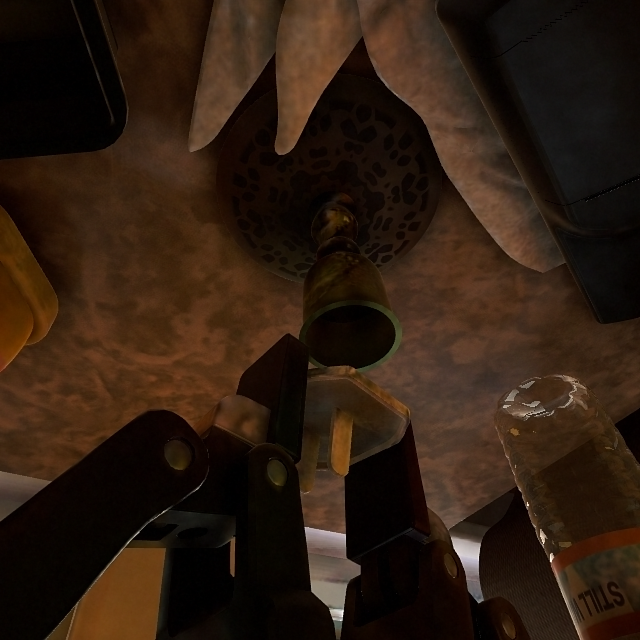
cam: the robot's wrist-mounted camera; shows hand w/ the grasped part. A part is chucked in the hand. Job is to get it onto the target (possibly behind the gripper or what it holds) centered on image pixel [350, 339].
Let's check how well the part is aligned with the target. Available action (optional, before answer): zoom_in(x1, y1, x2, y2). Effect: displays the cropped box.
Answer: zoom_in(150, 220, 470, 540)
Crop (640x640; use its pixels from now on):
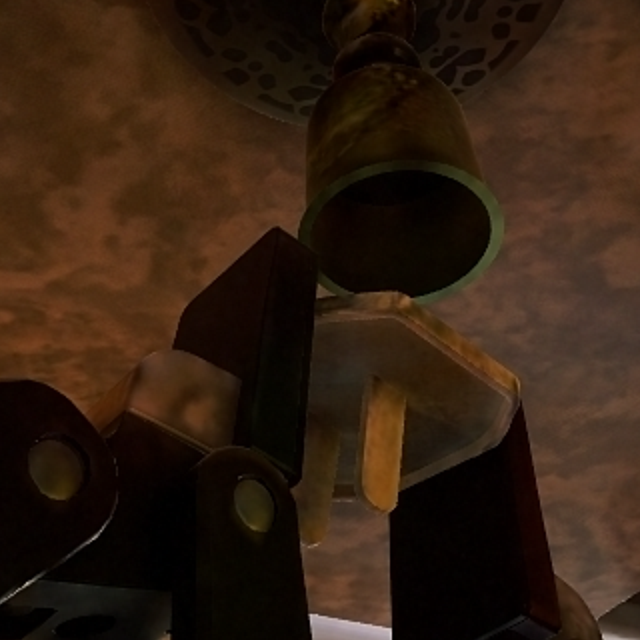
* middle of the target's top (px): [400, 239]
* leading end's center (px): [353, 396]
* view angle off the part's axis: 54°
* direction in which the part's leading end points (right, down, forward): [0.11, -0.66, 0.75]
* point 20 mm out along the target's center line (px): [416, 351]
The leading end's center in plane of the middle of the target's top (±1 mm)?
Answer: no
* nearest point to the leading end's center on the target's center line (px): [415, 343]
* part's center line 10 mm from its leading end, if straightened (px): [358, 462]
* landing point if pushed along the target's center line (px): [345, 292]
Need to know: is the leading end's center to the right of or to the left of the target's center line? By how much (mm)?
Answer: 8.8 mm left
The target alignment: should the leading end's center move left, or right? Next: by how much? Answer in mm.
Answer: 8.8 mm right
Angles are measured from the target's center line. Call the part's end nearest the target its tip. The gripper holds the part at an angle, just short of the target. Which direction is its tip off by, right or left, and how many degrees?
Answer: Right, 9 degrees
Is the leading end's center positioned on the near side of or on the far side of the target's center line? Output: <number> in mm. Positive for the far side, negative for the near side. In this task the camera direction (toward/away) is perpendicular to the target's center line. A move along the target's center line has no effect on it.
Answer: 9.9
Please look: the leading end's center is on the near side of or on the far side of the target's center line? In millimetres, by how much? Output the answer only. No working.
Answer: 9.9 mm to the far side
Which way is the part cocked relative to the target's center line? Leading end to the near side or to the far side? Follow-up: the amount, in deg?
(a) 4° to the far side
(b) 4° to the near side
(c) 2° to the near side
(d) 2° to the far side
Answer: d
